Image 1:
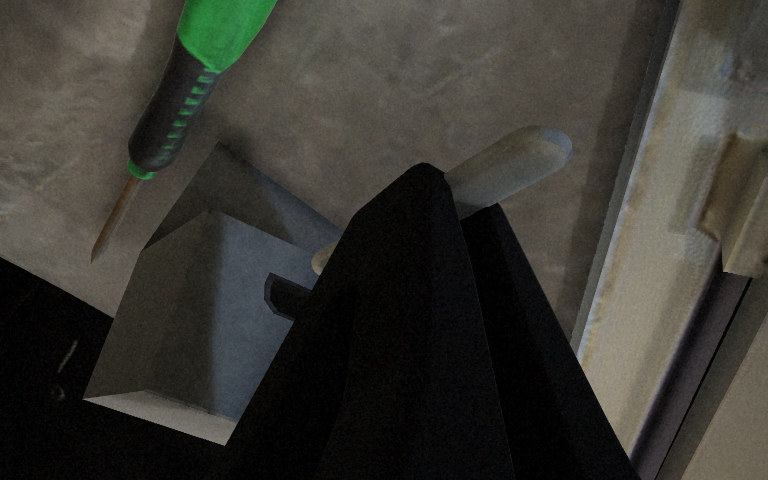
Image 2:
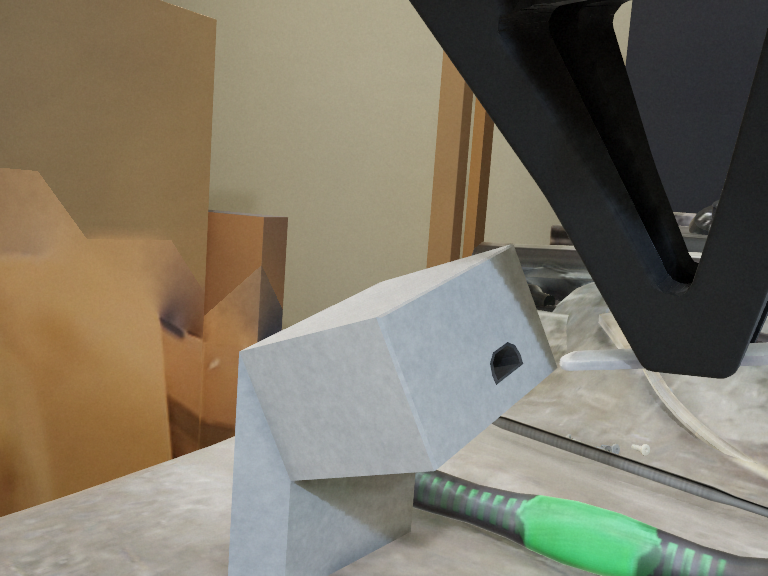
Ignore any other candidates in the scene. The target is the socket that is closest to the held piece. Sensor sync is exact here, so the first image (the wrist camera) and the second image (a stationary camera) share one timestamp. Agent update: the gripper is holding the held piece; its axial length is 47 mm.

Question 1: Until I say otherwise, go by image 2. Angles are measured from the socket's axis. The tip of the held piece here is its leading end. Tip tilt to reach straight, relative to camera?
3° away from the camera.

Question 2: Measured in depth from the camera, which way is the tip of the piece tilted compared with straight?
Toward the camera

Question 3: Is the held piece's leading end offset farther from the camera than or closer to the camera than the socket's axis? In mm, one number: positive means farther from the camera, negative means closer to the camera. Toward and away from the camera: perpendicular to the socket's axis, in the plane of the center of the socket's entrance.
2.1

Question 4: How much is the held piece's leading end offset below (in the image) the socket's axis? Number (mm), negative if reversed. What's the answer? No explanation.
1.6

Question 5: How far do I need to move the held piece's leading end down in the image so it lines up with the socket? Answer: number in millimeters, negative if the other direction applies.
-1.6

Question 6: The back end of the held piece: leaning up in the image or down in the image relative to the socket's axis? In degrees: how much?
down, 7°

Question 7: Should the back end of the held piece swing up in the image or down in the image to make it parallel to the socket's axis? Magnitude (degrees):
up, 7°
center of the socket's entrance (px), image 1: (295, 302)
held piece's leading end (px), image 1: (322, 274)
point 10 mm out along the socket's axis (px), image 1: (326, 293)
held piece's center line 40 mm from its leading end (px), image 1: (512, 167)
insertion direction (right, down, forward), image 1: [-0.52, 0.19, 0.84]
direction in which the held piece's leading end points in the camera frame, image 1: [-0.53, 0.30, 0.79]
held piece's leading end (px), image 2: (560, 359)
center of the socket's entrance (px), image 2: (505, 360)
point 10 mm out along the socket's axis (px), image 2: (550, 352)
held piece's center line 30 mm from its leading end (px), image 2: (730, 353)
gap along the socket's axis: 10.6 mm
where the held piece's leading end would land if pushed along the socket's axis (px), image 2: (513, 367)
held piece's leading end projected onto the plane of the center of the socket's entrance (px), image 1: (290, 285)
